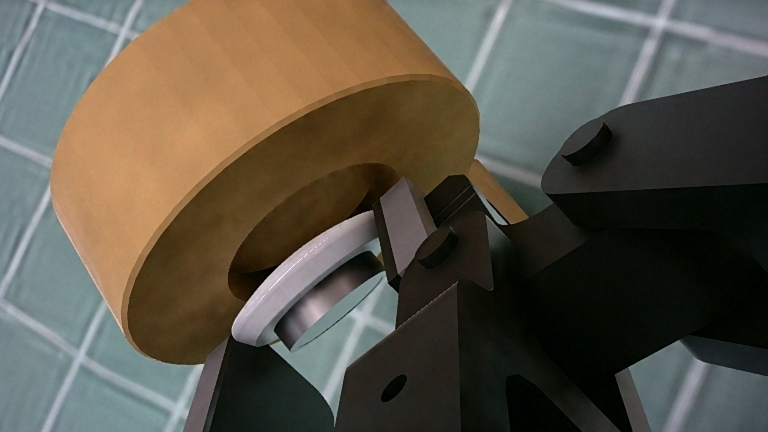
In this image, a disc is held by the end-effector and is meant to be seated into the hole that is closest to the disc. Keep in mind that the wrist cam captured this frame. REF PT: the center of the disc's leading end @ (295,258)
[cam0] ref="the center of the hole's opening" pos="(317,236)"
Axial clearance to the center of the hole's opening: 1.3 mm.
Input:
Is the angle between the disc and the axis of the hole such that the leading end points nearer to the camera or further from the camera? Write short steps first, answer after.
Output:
If it were straight, the disc would be seen about 65° from end-on
It's seen about 78° from end-on
Its tail end leans 78 - 65 = 13° further from the camera, so its leading end points nearer to the camera
Answer: Nearer
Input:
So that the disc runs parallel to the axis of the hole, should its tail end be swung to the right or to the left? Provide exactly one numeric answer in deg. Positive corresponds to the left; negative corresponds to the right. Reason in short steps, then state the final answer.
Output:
Leading end at (295,258)
10 mm back along its center line: (336,307)
If it were straight, that would be at (330,307)
The difference has a component of 4.5 px to the right
At about 6.67 px/mm, that's 4.5 / 6.67 = 0.7 mm
Its tail end leans asin(0.7 / 10) = 4° that way, so its leading end points to the left
Answer: +4
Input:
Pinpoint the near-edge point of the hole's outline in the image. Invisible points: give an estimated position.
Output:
(290,195)
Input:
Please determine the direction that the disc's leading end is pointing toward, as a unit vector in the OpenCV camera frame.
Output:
[-0.64, -0.75, 0.17]
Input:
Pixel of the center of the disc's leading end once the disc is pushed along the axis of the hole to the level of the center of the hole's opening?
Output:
(291,252)
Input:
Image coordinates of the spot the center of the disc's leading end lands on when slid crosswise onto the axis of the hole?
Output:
(322,242)
